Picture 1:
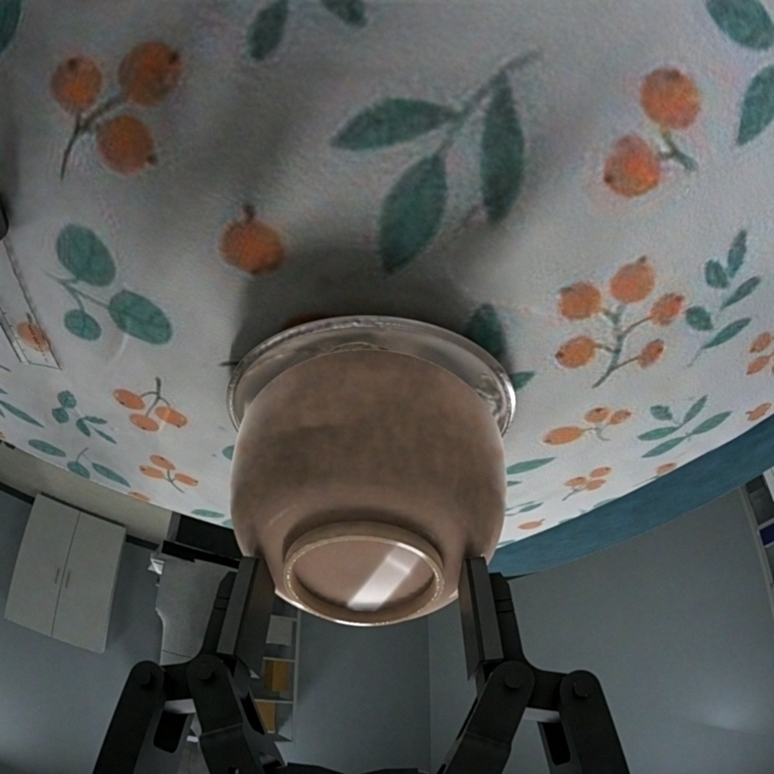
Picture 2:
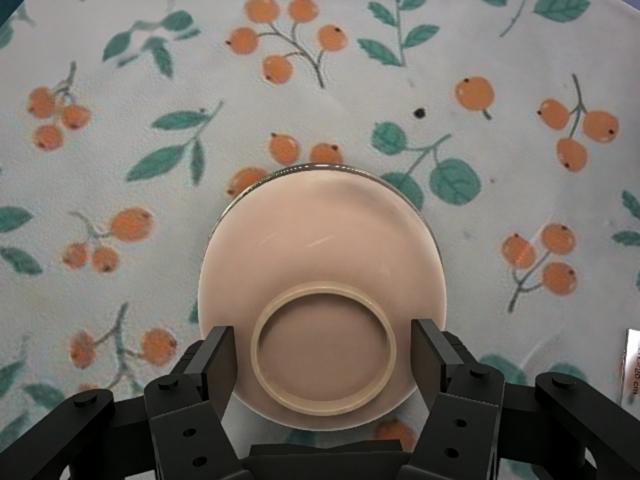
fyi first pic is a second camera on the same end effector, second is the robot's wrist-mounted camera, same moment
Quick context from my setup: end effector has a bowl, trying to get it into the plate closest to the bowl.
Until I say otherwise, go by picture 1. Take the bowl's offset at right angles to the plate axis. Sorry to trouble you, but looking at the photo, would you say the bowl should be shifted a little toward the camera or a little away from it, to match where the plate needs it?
away
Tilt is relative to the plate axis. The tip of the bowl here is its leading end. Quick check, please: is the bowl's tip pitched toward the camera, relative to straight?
No
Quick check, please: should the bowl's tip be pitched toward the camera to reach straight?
Yes
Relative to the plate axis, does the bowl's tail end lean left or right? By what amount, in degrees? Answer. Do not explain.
Left, 1°
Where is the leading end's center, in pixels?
(368, 476)
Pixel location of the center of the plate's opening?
(370, 428)
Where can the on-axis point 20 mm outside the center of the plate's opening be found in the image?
(369, 464)
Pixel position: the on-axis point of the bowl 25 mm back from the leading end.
(366, 516)
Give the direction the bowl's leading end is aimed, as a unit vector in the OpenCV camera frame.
[0.00, -0.44, 0.90]
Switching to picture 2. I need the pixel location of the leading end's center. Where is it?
(321, 289)
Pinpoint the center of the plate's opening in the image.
(321, 280)
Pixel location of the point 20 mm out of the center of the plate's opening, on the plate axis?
(321, 278)
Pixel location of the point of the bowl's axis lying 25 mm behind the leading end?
(322, 312)
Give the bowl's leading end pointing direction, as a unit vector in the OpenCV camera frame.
[0.00, -0.28, 0.96]
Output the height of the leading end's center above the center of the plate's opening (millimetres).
29.1 mm
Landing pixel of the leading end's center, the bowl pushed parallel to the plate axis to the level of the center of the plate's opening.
(321, 291)
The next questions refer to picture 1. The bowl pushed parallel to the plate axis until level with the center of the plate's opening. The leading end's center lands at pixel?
(370, 421)
